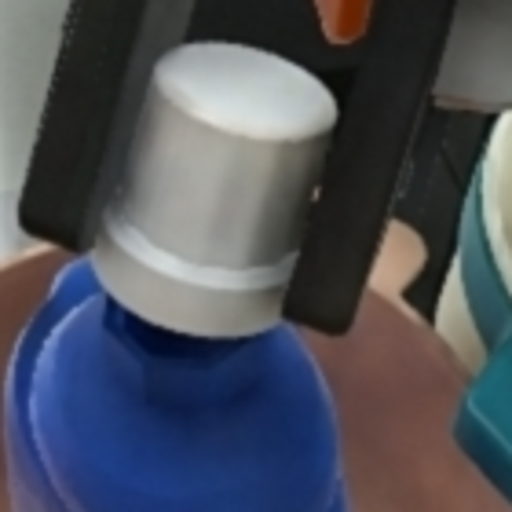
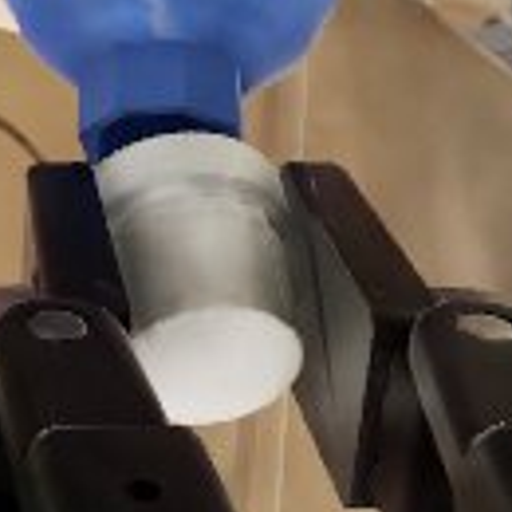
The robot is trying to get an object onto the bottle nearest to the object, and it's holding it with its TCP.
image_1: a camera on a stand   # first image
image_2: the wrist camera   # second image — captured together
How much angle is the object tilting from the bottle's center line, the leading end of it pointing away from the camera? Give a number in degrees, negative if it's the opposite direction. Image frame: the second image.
18
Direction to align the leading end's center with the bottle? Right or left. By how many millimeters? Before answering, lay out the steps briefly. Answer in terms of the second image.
Leading end at (174, 207), bottle at (160, 145)
Gap along the axis ≈ 7.7 mm
Pushed straight on, it lands at (174, 147)
Its miss has a component of 13.9 px right
Scale that way ≈ 8.66 px/mm
Offset = 13.9 / 8.66 = 1.6 mm
Answer: Left, 1.6 mm
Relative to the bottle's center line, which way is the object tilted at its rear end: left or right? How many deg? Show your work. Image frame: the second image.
Leading end at (174, 207)
20 mm back along its center line: (204, 346)
If it were straight, that would be at (172, 375)
The difference has a component of 30.4 px right
At about 9.52 px/mm, that's 30.4 / 9.52 = 3.2 mm
Its rear end leans asin(3.2 / 20) = 9° that way, so its leading end points left
Answer: Right, 9 deg
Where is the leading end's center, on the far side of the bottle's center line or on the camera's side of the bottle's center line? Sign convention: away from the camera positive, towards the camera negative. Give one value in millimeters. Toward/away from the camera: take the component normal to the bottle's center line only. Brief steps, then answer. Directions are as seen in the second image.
The second image: leading end at (174, 207), bottle at (160, 145)
The first image: leading end at (196, 268), bottle at (184, 302)
Let g be the gap along the axis, d the offset away from the second image's camera, and s the offset to the right in the second image
s ≈ 1.6 mm
In the second image it looks 7.1 mm out along the axis: 0.89 g + 0.45 d = 7.1
In the first image it looks 3.9 mm out along the axis: 0.58 g - 0.79 d - 0.17 s = 3.9
Solving: g = 7.8 mm, d = 0.4 mm
Answer: 0.4
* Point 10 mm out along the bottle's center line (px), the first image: (183, 250)
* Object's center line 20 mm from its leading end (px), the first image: (239, 116)
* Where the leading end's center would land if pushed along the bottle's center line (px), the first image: (196, 307)
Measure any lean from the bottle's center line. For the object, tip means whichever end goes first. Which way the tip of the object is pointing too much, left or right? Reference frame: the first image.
It points too much to the left.
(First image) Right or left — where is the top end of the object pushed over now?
It is pushed over to the right.
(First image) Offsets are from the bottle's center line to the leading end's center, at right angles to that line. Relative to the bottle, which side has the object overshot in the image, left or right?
Right
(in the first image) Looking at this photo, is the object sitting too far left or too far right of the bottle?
It's sitting too far right.
